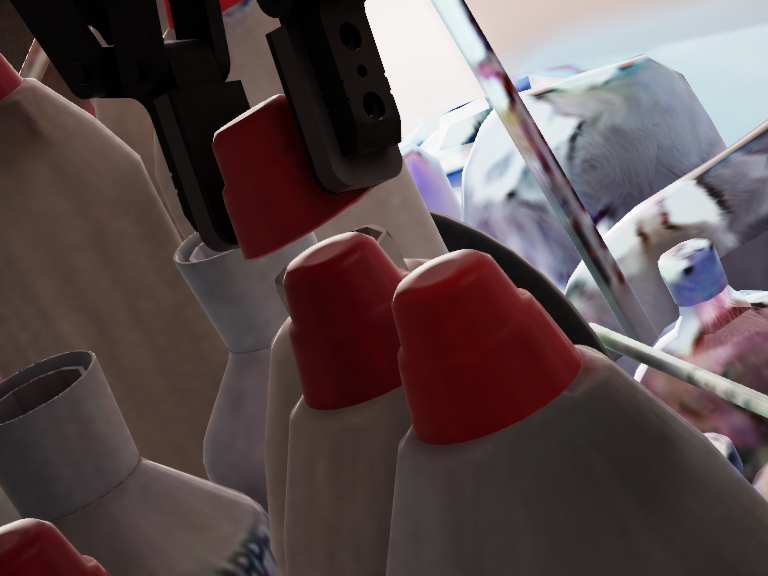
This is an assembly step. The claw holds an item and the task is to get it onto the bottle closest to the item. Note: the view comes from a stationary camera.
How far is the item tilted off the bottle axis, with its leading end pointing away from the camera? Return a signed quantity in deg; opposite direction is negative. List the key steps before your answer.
If it were straight, the item would be seen about 74° from end-on
It's seen about 83° from end-on
Its rear end leans 83 - 74 = 9° away from the camera, so its leading end points towards the camera
=> -9

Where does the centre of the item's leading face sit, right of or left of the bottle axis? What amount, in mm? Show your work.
Leading end at (313, 221), bottle at (330, 255)
Gap along the axis ≈ 9.1 mm
Pushed straight on, it lands at (330, 256)
Its miss has a component of 0.5 px left
Scale that way ≈ 4.46 px/mm
Offset = 0.5 / 4.46 = 0.1 mm
=> left, 0.1 mm

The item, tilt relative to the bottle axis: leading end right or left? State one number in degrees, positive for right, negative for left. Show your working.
Leading end at (313, 221)
20 mm back along its center line: (266, 145)
If it were straight, that would be at (274, 143)
The difference has a component of 7.7 px left
At about 4.51 px/mm, that's 7.7 / 4.51 = 1.7 mm
Its rear end leans asin(1.7 / 20) = 5° that way, so its leading end points right
=> +5
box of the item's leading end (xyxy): [246, 180, 380, 262]
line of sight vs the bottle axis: 73°
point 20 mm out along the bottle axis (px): (292, 178)
